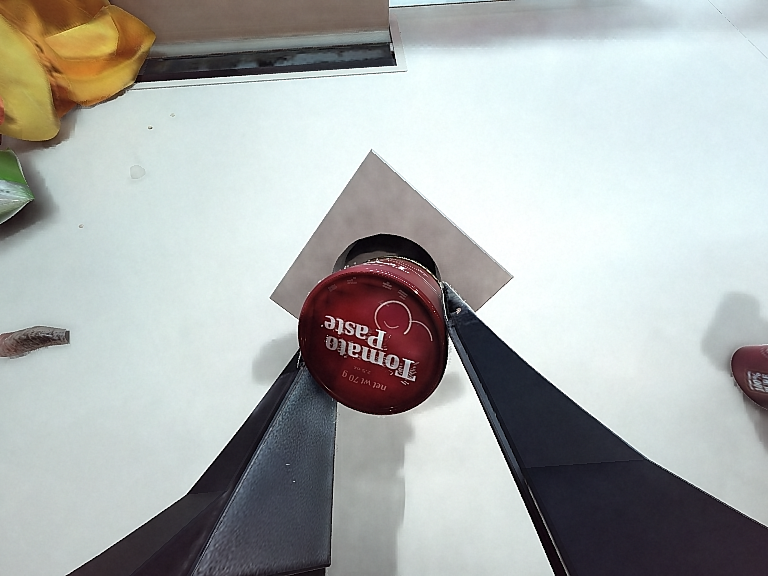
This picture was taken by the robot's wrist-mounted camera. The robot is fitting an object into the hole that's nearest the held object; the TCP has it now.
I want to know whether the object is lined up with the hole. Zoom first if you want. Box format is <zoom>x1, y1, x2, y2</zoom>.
<zoom>290, 180, 520, 410</zoom>
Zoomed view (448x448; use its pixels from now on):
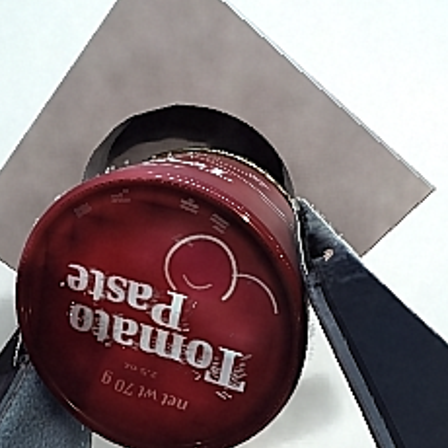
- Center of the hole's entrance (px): (187, 215)
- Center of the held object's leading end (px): (198, 256)
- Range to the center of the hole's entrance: 11.5 cm
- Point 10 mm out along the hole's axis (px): (183, 228)
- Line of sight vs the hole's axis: 19°
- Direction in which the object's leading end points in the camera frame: [0.26, -0.20, 0.95]
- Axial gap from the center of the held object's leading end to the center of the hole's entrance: 7.3 mm
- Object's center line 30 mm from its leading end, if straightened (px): (188, 321)
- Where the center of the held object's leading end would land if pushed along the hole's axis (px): (200, 246)

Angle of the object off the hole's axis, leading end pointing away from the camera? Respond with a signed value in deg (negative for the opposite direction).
4

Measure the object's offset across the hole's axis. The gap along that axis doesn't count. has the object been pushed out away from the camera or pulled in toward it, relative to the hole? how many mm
pushed out away from the camera, 7.6 mm

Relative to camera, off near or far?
Far

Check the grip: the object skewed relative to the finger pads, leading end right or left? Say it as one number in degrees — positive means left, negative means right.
-1

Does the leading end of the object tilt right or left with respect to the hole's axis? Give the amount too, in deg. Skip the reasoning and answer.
Right, 10°
